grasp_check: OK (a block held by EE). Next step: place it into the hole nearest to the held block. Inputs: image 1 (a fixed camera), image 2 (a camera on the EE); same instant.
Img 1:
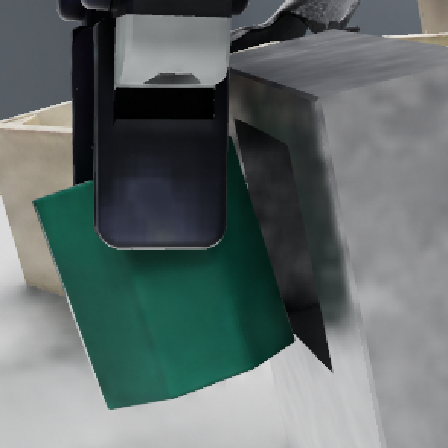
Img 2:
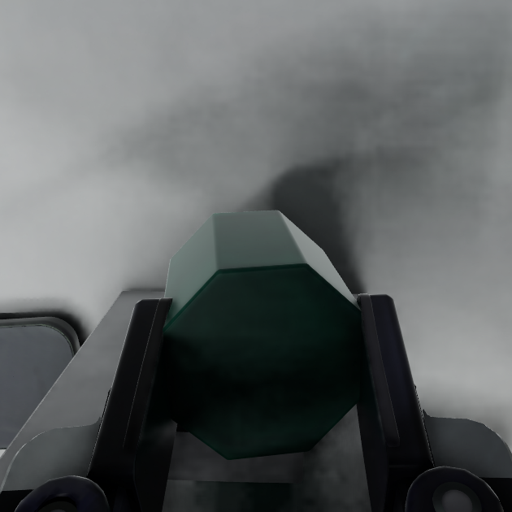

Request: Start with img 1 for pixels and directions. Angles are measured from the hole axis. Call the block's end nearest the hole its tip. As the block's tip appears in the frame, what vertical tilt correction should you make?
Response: Tip tilted down
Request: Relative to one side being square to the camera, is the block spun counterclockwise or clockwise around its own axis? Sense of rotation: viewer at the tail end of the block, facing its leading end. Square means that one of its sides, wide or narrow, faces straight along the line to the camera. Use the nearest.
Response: clockwise
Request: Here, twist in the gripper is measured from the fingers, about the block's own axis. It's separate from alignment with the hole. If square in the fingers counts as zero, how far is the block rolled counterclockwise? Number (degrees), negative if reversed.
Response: 6
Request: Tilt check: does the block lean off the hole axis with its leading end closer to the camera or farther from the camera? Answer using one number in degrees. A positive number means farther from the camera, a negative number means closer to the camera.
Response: 0
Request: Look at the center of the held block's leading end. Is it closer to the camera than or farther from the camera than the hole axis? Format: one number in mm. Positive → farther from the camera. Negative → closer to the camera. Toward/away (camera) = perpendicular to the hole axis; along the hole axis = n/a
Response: 9.0
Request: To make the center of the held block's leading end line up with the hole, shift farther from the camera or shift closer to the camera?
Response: closer
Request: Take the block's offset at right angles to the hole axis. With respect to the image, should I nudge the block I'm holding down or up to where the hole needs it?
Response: down
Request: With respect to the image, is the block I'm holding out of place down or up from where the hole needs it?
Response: up
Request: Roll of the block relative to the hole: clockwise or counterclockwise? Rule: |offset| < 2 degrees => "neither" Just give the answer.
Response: counterclockwise
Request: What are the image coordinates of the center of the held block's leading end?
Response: (256, 238)
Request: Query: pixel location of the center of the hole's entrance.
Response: (280, 238)
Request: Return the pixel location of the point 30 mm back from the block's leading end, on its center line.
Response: (104, 288)
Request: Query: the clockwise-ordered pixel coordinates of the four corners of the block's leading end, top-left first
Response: (215, 139), (233, 133), (298, 342), (276, 332)
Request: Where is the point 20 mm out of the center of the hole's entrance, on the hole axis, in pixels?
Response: (175, 267)
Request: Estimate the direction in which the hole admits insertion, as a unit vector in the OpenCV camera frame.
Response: [0.95, -0.26, 0.18]
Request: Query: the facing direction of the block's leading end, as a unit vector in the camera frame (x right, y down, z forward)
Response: [0.93, -0.32, 0.18]
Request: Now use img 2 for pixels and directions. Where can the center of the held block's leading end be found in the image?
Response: (259, 397)
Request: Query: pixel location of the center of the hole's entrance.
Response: (218, 410)
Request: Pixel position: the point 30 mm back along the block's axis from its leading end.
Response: (254, 268)
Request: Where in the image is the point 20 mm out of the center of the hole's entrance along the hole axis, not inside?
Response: (213, 328)
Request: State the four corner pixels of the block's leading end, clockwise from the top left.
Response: (216, 356), (289, 350), (316, 452), (219, 463)
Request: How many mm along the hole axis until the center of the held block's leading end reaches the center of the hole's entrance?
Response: 2.6 mm
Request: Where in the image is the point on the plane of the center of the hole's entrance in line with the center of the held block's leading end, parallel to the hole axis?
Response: (260, 408)
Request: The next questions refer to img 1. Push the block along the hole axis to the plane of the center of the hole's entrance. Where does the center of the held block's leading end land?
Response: (269, 234)
